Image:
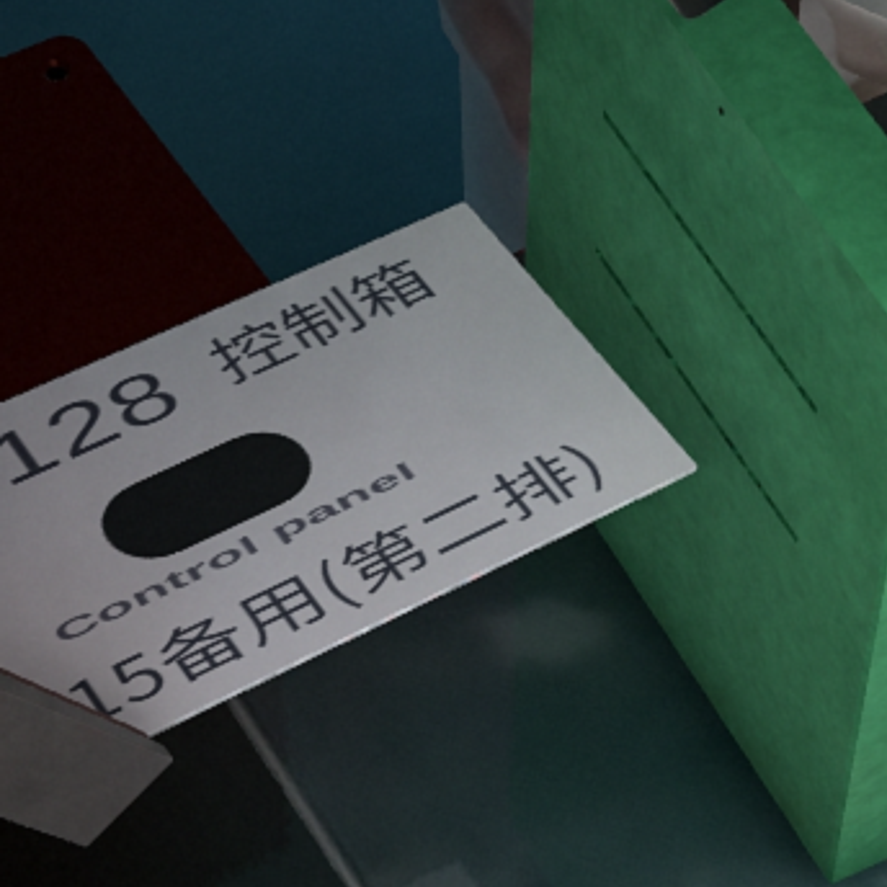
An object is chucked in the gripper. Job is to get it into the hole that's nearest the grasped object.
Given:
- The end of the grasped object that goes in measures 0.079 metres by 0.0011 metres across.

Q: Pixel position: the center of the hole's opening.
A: (706, 257)

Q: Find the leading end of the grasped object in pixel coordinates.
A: (578, 330)

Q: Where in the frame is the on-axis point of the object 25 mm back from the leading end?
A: (458, 385)

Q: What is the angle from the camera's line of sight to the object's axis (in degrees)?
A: 69 degrees

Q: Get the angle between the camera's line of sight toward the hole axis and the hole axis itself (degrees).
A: 69 degrees

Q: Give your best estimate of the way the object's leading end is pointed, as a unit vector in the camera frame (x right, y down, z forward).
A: [0.82, -0.41, 0.40]

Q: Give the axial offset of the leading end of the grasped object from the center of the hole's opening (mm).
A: 28.1 mm

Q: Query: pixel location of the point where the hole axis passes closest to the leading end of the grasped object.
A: (570, 308)

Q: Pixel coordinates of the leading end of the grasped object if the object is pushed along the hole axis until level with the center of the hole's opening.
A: (714, 279)

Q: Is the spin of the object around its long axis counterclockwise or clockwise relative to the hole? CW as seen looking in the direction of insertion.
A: Counterclockwise

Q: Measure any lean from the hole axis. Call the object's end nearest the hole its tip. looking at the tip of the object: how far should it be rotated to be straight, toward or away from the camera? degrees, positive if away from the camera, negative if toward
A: -2°

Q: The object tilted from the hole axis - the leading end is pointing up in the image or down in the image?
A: Up

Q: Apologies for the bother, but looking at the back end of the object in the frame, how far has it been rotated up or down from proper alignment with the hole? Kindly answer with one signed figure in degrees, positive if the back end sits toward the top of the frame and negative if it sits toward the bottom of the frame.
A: -4°
